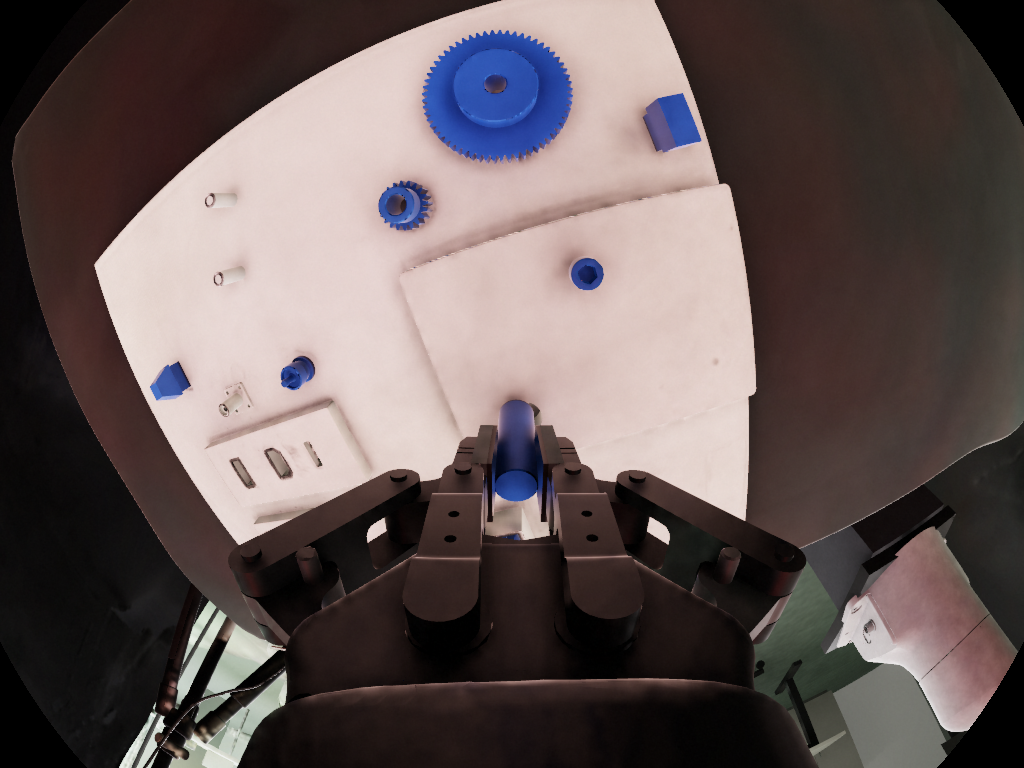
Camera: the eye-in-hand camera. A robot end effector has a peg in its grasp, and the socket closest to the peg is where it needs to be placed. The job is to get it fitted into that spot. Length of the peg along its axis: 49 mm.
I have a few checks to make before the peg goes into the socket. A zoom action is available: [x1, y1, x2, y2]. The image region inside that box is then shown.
[430, 340, 590, 500]
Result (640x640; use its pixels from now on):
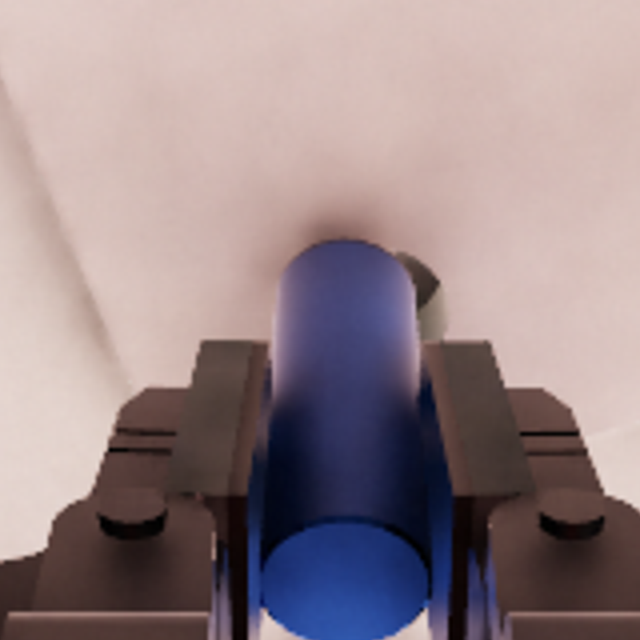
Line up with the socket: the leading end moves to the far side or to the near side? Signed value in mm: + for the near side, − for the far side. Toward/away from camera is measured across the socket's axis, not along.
-3.6
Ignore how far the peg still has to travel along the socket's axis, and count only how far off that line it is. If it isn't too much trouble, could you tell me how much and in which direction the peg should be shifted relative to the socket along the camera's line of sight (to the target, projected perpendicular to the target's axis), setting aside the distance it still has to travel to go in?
3.6 mm away from the camera
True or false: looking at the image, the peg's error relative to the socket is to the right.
False
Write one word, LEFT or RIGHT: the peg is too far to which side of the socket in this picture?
LEFT
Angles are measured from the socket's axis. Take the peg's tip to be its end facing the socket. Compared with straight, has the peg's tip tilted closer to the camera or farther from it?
Closer to the camera.
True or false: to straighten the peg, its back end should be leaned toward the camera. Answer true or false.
true
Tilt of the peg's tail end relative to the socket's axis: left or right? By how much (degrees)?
0 degrees
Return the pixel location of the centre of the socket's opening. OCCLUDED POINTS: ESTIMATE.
(376, 314)
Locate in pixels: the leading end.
(345, 296)
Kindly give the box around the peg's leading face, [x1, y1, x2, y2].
[275, 236, 414, 354]
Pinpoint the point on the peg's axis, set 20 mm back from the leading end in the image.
(345, 397)
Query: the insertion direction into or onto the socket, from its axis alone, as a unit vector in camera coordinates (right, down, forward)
[0.02, -0.40, 0.92]
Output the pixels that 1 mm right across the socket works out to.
8.5
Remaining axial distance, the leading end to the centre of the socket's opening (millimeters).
2.3 mm
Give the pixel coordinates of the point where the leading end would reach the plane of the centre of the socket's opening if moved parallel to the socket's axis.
(345, 287)
